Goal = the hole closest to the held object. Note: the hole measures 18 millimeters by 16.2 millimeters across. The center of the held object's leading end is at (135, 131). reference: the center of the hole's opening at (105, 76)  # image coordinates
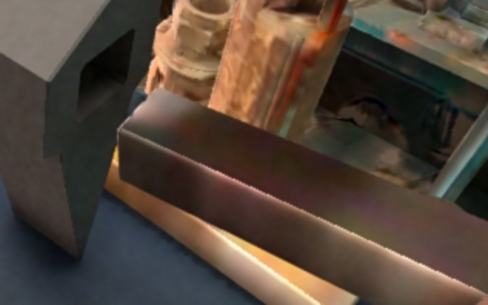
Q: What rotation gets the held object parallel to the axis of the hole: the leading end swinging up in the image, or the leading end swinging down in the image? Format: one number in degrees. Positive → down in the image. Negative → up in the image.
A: -7
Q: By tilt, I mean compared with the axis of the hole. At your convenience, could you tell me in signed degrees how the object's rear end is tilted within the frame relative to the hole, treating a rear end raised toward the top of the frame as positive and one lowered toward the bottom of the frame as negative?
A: +7°
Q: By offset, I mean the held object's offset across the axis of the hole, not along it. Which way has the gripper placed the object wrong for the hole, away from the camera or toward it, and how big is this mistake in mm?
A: Away from the camera, 6.3 mm.
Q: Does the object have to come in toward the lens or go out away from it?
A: in
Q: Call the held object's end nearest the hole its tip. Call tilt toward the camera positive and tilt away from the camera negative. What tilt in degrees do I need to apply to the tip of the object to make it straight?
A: +5°
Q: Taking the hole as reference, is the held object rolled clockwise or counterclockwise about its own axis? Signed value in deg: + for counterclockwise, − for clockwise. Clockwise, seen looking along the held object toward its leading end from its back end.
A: 2
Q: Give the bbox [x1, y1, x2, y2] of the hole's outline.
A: [75, 25, 135, 126]
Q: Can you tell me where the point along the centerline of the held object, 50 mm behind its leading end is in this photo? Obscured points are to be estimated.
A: (367, 237)
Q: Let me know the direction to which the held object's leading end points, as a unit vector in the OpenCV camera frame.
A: [-0.81, -0.39, 0.44]
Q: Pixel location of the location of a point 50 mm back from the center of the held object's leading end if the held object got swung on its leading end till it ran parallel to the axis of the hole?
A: (352, 265)
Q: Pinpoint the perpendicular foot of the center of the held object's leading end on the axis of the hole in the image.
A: (143, 98)
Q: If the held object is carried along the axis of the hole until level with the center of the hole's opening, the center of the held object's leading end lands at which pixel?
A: (99, 108)
